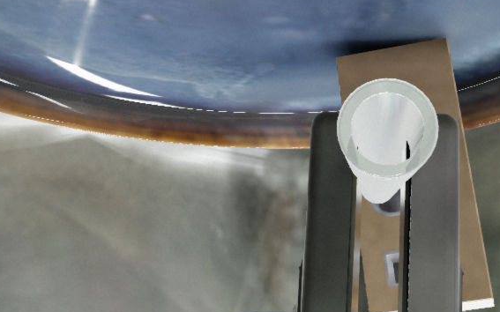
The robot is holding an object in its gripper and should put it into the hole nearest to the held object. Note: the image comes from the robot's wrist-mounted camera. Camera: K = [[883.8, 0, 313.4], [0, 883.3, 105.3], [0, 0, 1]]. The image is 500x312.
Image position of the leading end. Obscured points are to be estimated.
x=377, y=185
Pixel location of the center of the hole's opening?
x=391, y=192
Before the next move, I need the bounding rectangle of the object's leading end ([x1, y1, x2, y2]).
[360, 168, 395, 203]
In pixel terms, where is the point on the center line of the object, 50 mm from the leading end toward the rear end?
x=379, y=178
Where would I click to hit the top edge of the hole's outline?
x=391, y=172
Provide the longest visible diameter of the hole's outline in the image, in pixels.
41 px
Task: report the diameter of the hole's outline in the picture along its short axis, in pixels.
39 px
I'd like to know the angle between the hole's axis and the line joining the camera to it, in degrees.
13.9°
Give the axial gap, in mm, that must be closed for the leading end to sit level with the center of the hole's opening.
Hard to tell from nearly end-on: about 0 to 24 mm. A look from the side would settle it.
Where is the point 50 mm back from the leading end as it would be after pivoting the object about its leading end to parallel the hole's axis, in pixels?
x=348, y=137
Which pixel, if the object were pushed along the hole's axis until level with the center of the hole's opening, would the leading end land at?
x=381, y=192
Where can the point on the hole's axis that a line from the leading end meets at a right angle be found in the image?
x=388, y=186
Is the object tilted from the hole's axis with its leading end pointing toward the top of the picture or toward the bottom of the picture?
up
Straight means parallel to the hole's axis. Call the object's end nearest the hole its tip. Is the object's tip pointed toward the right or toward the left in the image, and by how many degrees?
Toward the left, 7.5°
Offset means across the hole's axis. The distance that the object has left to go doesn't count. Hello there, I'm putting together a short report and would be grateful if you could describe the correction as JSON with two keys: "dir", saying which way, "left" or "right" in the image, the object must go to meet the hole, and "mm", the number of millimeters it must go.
{"dir": "right", "mm": 2.9}
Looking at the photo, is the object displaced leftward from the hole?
Yes
